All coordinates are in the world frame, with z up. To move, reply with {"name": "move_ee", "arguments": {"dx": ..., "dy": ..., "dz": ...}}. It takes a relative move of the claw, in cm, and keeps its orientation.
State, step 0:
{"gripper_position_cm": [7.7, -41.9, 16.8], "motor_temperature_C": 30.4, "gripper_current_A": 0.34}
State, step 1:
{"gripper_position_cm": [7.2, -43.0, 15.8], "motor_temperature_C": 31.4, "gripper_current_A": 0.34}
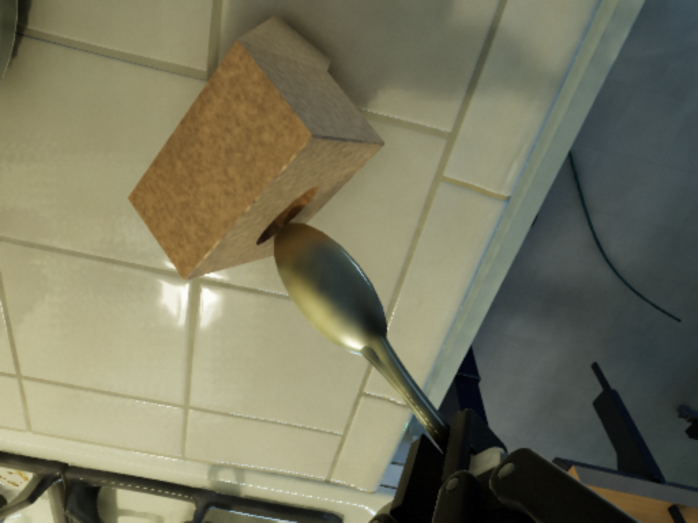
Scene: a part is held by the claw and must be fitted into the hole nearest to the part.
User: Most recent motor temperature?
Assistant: 31.4 C

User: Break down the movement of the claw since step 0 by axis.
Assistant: [-0.5, -1.1, -1.0]
